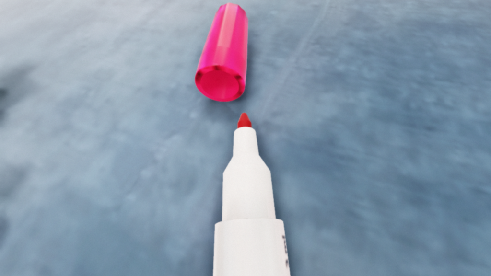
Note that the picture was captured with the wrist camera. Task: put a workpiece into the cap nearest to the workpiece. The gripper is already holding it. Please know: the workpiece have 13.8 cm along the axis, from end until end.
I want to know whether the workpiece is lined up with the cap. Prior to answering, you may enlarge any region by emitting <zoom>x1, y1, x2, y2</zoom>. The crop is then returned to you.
<zoom>110, 40, 320, 250</zoom>
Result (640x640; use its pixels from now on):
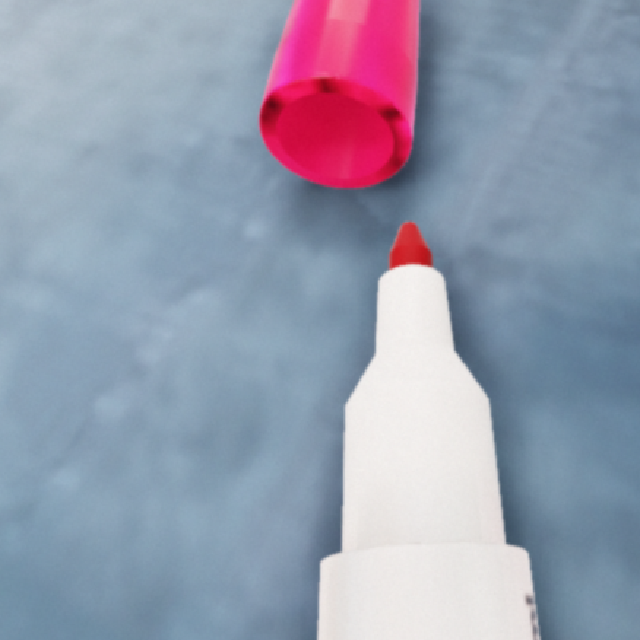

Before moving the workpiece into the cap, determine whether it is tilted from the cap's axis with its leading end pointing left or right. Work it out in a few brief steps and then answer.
Leading end at (408, 225)
30 mm back along its center line: (423, 530)
If it were straight, that would be at (381, 531)
The difference has a component of 39.5 px right
At about 12.73 px/mm, that's 39.5 / 12.73 = 3.1 mm
Its tail end leans asin(3.1 / 30) = 6° that way, so its leading end points left
So: Left

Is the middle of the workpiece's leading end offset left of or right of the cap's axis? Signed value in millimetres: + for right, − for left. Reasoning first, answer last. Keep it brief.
Leading end at (408, 225), cap at (335, 139)
Gap along the axis ≈ 9.9 mm
Pushed straight in, it lands at (415, 154)
Its miss has a component of 81.0 px right
Scale that way ≈ 9.07 px/mm
Offset = 81.0 / 9.07 = 8.9 mm
So: +8.9

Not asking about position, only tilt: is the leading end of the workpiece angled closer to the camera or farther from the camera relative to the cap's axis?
Farther
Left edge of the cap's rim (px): (276, 130)
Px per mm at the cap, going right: 9.2
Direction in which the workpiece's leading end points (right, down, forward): [-0.04, -0.85, 0.52]
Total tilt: 6°
